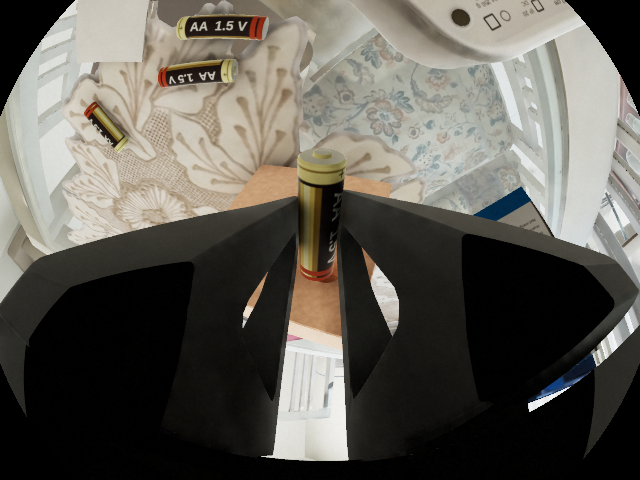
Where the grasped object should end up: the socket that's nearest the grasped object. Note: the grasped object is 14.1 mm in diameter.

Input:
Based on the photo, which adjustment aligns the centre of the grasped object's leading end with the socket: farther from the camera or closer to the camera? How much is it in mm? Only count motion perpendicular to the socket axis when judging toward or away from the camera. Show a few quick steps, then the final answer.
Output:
Leading end at (316, 268), socket at (326, 267)
Gap along the axis ≈ 11.4 mm
Pushed straight in, it lands at (318, 280)
Its miss has a component of 12.0 px closer to the camera
Scale that way ≈ 1.9 px/mm
Offset = 12.0 / 1.9 = 6.3 mm
Final answer: farther, 6.3 mm
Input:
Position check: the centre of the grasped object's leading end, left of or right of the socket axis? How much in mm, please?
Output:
left, 4.7 mm
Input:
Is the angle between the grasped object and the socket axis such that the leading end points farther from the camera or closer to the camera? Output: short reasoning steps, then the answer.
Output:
If it were straight, the grasped object would be seen about 30° from end-on
It's seen about 41° from end-on
Its tail end leans 41 - 30 = 11° farther from the camera, so its leading end points closer to the camera
Final answer: closer
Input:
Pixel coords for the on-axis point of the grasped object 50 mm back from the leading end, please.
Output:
(322, 151)
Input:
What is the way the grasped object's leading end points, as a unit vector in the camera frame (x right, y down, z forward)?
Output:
[-0.05, 0.74, 0.67]
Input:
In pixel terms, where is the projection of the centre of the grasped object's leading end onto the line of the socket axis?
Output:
(325, 254)
